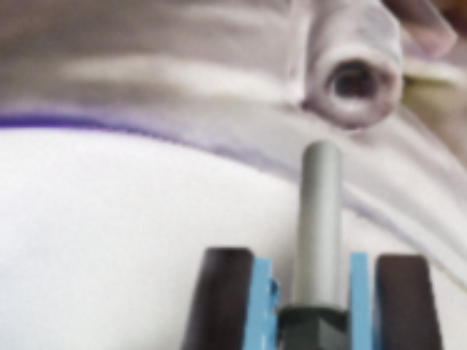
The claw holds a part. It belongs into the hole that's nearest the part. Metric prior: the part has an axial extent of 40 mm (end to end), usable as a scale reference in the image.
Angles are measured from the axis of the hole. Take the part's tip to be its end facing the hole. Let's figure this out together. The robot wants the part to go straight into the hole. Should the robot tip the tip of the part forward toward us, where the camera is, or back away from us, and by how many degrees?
Back away from us, 6 degrees.
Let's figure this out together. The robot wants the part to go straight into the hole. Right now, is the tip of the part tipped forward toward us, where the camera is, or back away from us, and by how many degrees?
Forward toward us, 6 degrees.
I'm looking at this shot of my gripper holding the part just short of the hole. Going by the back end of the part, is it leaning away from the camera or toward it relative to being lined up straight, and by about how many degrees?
Away from the camera, 6°
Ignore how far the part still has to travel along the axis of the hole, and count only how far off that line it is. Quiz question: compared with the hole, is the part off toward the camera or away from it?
Away from it
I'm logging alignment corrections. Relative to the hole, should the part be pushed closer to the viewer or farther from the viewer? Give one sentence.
It should be pushed closer to the viewer.
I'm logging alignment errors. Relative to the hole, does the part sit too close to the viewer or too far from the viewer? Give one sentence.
It sits too far from the viewer.
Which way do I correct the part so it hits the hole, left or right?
right
